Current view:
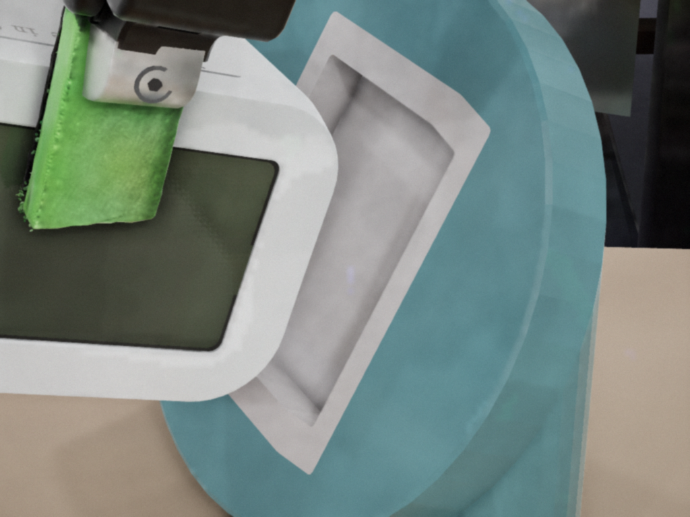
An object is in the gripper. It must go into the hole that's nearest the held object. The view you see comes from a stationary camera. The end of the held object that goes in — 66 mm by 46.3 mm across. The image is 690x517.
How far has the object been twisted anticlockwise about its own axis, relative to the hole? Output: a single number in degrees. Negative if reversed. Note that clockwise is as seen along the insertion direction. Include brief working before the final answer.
Across its leading end, its midline runs from (239, 311) to (304, 115)
Matched to the hole, that would run from (239, 312) to (303, 114)
So it's rolled about 1° clockwise
Answer: -1
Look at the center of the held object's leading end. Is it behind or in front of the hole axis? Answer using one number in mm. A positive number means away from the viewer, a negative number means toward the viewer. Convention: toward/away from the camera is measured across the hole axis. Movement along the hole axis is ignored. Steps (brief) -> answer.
Leading end at (271, 216), hole at (320, 237)
Gap along the axis ≈ 13.8 mm
Pushed straight in, it lands at (319, 228)
Its miss has a component of 3.0 px away from the viewer
Scale that way ≈ 2.95 px/mm
Offset = 3.0 / 2.95 = 1.0 mm
Answer: 1.0
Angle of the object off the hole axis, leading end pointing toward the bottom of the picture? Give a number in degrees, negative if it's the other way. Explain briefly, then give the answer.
Leading end at (271, 216)
50 mm back along its center line: (45, 189)
If it were straight, that would be at (69, 164)
The difference has a component of 30.3 px toward the bottom of the picture
At about 5.19 px/mm, that's 30.3 / 5.19 = 5.8 mm
Its rear end leans asin(5.8 / 50) = 7° that way, so its leading end points toward the top of the picture
Answer: -7
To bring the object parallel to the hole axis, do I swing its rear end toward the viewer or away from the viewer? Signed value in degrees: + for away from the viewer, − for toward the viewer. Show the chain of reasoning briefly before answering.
Leading end at (271, 216)
50 mm back along its center line: (45, 189)
If it were straight, that would be at (69, 164)
The difference has a component of 21.9 px away from the viewer
At about 2.65 px/mm, that's 21.9 / 2.65 = 8.3 mm
Its rear end leans asin(8.3 / 50) = 10° that way, so its leading end points toward the viewer
Answer: -10
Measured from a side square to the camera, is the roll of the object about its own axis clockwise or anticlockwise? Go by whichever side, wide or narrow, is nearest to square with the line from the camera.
Clockwise
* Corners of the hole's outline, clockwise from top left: (331, 50), (459, 144), (309, 435), (202, 317)
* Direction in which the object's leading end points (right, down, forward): [0.85, 0.09, 0.51]
